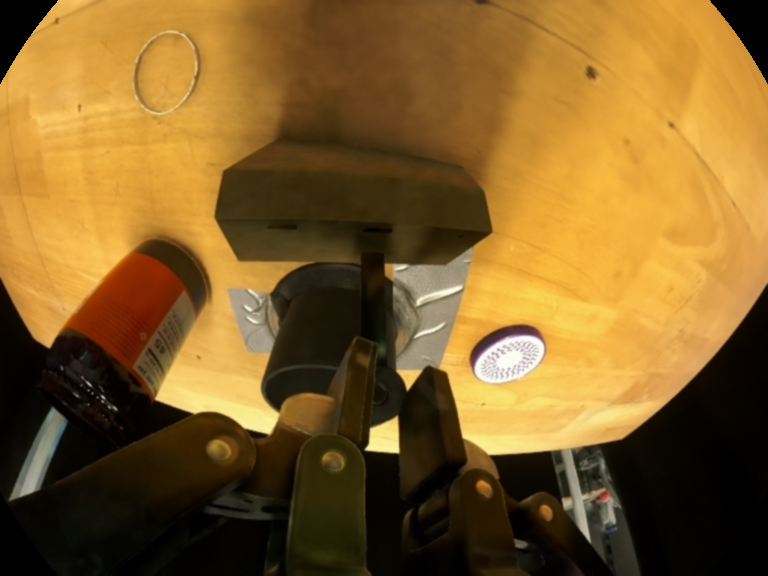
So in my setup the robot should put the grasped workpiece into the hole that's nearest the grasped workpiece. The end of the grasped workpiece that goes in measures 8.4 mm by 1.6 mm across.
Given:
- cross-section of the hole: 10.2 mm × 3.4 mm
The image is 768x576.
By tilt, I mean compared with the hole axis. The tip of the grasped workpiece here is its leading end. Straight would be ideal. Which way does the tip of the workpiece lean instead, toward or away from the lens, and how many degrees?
Toward the lens, 6°
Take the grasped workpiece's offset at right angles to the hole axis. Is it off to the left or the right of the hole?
left
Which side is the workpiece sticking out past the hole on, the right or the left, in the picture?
left
